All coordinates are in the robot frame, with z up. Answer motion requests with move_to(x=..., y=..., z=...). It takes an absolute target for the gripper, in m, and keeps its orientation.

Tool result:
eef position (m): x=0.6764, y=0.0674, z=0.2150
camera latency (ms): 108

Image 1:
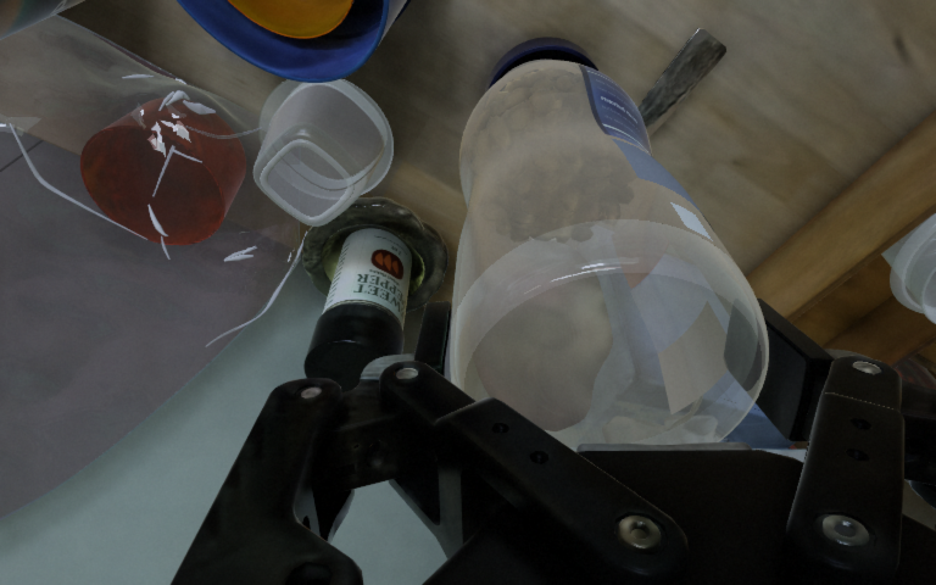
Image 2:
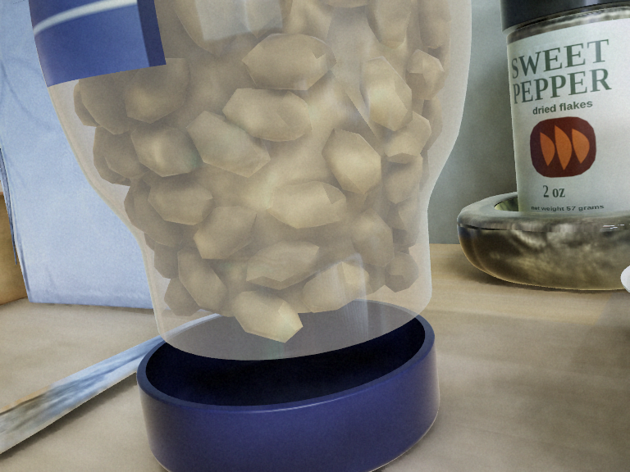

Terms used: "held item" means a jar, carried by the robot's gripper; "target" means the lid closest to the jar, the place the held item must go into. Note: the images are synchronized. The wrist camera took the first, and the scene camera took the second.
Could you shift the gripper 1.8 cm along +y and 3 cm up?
move_to(x=0.6764, y=0.0854, z=0.2450)
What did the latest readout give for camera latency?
108 ms
